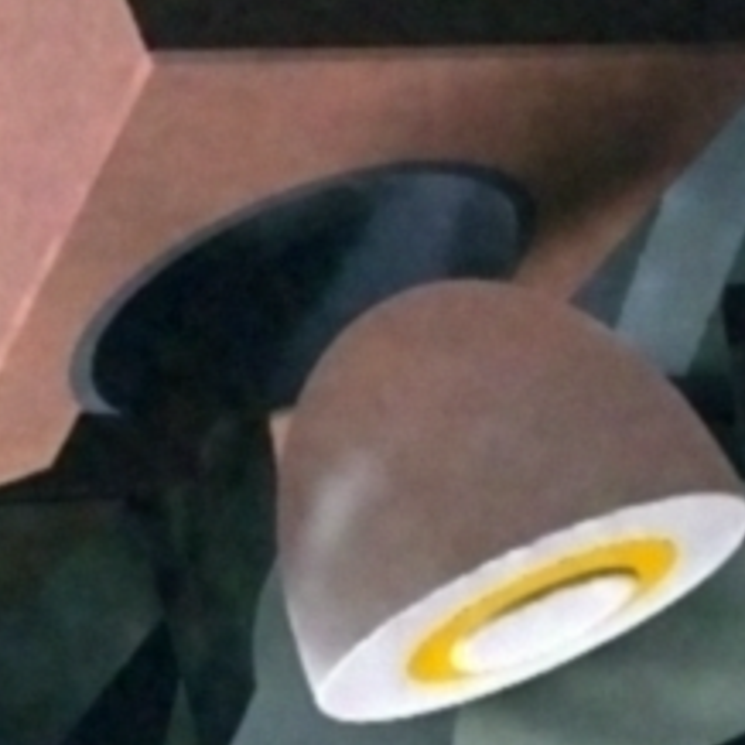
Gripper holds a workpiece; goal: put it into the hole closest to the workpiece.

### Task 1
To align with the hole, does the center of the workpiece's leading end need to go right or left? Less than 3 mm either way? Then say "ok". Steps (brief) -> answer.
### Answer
Leading end at [401, 310], hole at [310, 308]
Gap along the axis ≈ 3.6 mm
Pushed straight in, it lands at [385, 275]
Its miss has a component of 82.0 px right
Scale that way ≈ 11.52 px/mm
Offset = 82.0 / 11.52 = 7.1 mm
=> left
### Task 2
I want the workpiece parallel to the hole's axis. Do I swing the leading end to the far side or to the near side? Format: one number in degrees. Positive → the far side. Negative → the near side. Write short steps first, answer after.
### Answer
If it were straight, the workpiece would be seen about 66° from end-on
It's seen about 65° from end-on
Its tail end leans 66 - 65 = 1° to the near side, so its leading end points to the far side
=> -1
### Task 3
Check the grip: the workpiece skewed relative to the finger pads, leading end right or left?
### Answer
left
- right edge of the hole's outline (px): [517, 219]
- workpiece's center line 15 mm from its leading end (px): [469, 461]
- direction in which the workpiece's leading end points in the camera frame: [-0.38, -0.81, 0.45]
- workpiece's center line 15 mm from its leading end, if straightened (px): [469, 463]
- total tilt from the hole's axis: 2°
